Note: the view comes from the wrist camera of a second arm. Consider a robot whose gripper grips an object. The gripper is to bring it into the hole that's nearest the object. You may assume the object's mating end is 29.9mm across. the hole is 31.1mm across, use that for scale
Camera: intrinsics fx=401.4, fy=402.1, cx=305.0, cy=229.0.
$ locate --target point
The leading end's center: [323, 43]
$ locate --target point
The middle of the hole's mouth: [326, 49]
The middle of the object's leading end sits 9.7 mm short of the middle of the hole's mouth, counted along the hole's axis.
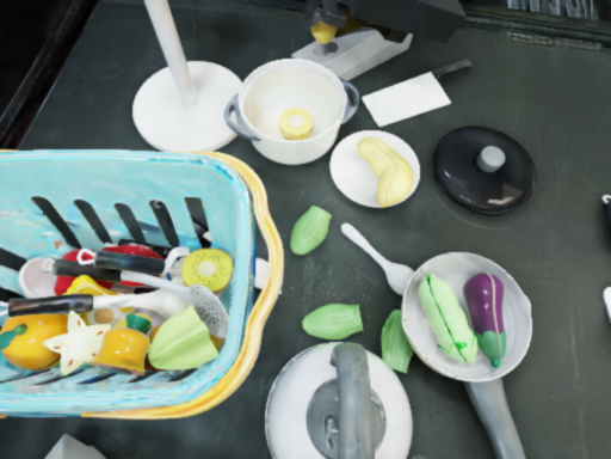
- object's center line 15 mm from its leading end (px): [324, 30]
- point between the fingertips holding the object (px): [320, 31]
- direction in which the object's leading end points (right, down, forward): [0.01, 0.64, 0.77]
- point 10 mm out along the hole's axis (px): [324, 41]
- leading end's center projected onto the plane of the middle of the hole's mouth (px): [325, 51]
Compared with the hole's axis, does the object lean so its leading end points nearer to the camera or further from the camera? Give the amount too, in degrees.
3.8 degrees nearer
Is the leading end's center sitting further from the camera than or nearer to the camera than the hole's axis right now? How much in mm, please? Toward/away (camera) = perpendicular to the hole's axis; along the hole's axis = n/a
Hard to tell from this view: probably between 11 mm nearer and 0 mm. I'd look again from closer, or from another side.
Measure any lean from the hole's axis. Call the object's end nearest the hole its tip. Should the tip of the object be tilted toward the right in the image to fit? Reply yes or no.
yes
